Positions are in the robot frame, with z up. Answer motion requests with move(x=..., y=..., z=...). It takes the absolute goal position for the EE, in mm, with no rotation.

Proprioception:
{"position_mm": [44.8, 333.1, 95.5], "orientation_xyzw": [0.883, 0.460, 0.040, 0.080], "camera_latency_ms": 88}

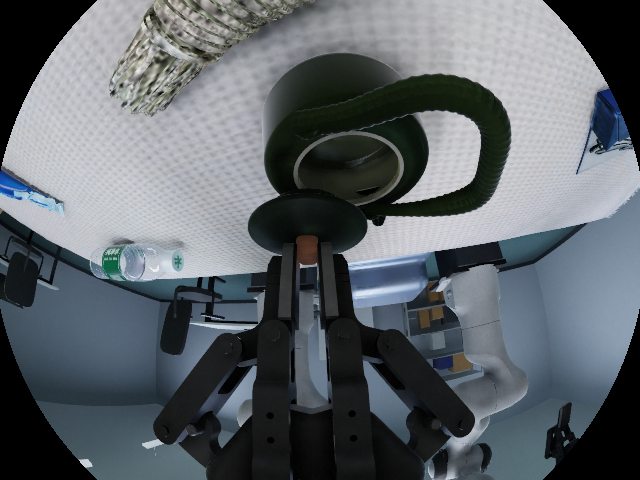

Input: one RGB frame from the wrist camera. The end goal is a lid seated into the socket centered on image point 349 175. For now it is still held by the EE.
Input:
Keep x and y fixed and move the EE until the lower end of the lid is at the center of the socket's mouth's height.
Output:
move(x=44.8, y=333.1, z=84.5)
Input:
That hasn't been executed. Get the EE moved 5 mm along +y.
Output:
move(x=44.8, y=338.1, z=95.5)
